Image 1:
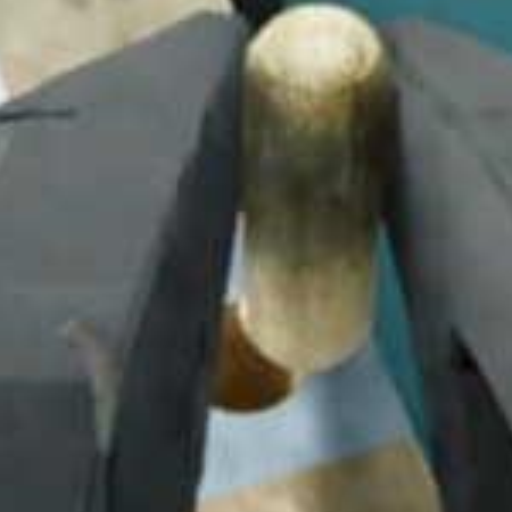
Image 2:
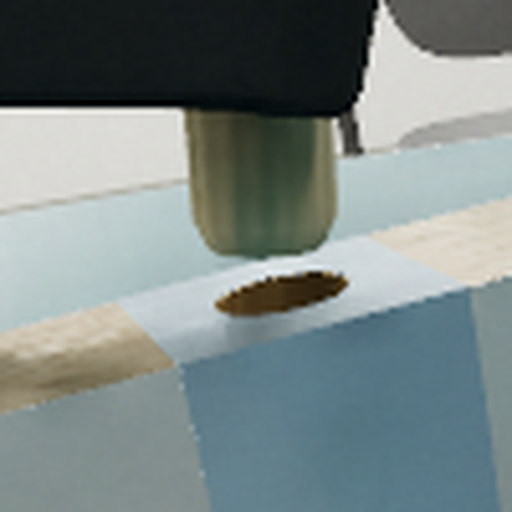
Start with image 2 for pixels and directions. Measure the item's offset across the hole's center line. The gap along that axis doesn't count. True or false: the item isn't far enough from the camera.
True
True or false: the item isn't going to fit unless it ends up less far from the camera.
False
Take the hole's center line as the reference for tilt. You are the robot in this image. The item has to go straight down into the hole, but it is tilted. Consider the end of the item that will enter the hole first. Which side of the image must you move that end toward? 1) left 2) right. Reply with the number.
2
